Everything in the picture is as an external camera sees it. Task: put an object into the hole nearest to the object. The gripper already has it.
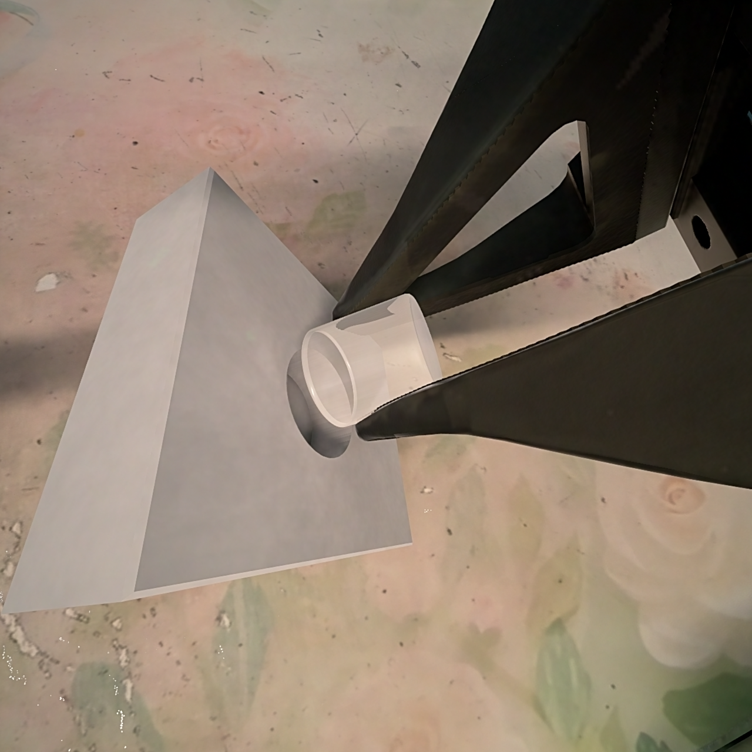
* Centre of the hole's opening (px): (323, 401)
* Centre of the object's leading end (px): (331, 377)
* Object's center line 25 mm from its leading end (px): (426, 345)
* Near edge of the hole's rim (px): (292, 414)
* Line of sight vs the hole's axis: 60°
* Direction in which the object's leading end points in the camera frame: [-0.91, 0.29, 0.30]
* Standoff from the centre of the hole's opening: 3.7 mm
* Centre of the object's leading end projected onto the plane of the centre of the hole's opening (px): (318, 381)
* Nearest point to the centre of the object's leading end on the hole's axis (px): (336, 397)
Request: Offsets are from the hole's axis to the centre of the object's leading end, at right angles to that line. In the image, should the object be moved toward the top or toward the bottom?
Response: Bottom
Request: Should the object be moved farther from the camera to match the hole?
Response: No
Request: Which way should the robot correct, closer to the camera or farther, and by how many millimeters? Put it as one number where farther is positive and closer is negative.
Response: -0.9 mm
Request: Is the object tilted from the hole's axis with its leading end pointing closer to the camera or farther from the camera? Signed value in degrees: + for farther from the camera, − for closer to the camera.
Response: -2
